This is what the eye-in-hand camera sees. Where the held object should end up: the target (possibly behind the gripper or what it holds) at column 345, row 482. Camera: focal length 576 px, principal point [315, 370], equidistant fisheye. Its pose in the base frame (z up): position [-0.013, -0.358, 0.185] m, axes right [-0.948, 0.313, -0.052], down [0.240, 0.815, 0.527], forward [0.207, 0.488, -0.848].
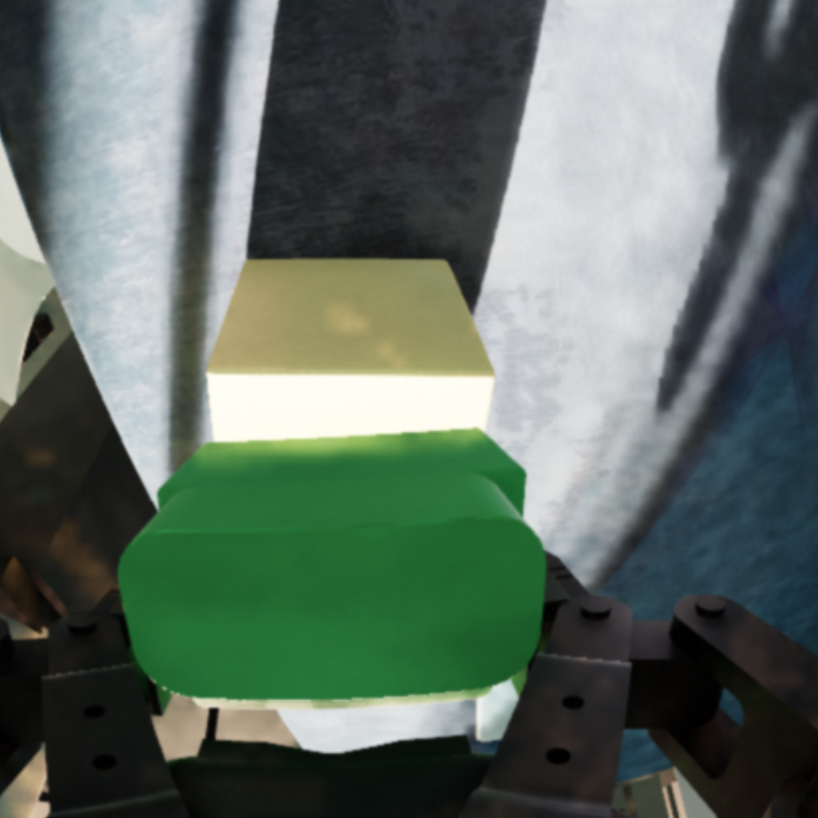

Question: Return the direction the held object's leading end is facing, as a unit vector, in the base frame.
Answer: [0.13, 0.41, -0.90]

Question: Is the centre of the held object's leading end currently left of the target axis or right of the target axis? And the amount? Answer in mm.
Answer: Left, 0.3 mm

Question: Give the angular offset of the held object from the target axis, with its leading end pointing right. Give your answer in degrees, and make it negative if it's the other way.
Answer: 0

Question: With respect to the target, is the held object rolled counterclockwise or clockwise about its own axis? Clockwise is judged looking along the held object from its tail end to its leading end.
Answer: Counterclockwise

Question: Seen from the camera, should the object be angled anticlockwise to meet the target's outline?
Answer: No

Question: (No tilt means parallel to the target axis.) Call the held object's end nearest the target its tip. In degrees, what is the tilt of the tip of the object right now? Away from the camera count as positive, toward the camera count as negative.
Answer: +25°

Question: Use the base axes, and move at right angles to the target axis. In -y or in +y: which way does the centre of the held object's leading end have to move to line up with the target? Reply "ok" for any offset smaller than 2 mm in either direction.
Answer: -y

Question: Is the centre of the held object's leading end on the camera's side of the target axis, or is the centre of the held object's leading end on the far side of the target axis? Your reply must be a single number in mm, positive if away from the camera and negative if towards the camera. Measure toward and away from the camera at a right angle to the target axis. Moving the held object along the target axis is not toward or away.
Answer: 3.1
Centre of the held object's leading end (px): [342, 559]
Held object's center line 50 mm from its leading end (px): [339, 683]
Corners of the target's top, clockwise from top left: [196, 368], [498, 371], [458, 564], [228, 560]
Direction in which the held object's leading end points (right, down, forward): [0.05, -0.11, 0.99]

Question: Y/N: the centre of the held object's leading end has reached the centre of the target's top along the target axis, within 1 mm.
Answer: No
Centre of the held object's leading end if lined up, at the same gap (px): [343, 551]
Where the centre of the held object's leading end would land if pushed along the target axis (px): [343, 490]
